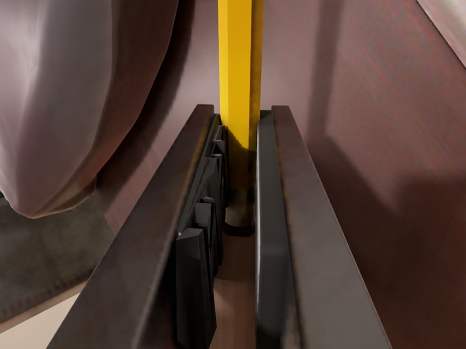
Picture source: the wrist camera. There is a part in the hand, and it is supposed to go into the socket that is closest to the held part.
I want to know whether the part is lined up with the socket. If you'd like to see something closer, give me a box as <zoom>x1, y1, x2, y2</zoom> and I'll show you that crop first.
<zoom>130, 80, 300, 250</zoom>
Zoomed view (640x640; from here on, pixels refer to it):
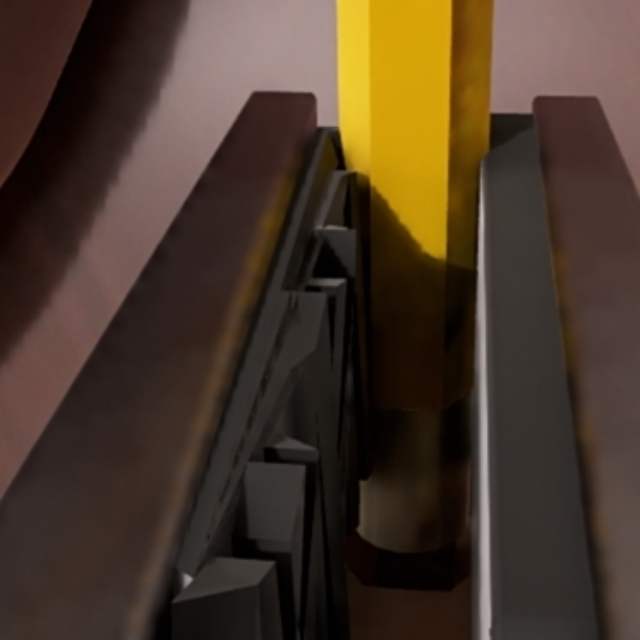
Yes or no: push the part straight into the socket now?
Yes. It's lined up and straight, so guide it straight in.
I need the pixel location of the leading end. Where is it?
(410, 518)
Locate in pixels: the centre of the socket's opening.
(412, 543)
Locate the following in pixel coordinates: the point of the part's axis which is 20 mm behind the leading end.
(413, 222)
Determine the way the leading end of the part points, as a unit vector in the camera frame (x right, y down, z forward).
[0.00, 0.87, 0.49]
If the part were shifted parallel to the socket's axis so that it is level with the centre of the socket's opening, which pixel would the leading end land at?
(410, 543)
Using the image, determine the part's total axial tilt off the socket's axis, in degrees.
1°
